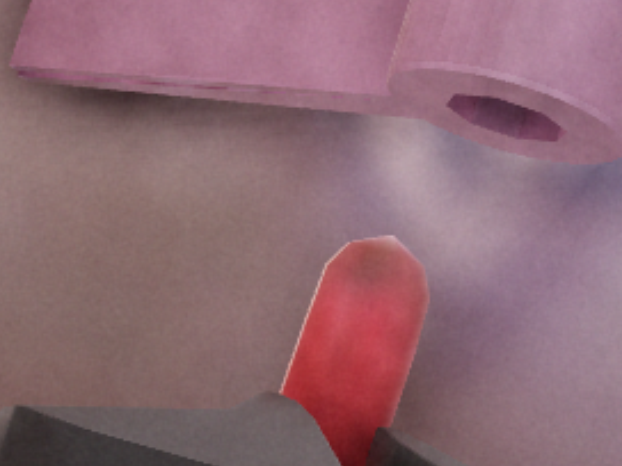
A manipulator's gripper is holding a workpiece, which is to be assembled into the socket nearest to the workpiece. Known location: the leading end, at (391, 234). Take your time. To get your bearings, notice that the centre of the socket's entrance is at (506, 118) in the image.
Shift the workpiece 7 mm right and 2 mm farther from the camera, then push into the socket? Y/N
No. Swing the workpiece's tail end 15 deg closer to the camera, pivoting on its leading end. Then make that move, and push it straight in.
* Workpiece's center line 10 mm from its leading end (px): (356, 346)
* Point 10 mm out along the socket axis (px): (474, 225)
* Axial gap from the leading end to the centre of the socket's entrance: 13 mm
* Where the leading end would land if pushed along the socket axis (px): (434, 90)
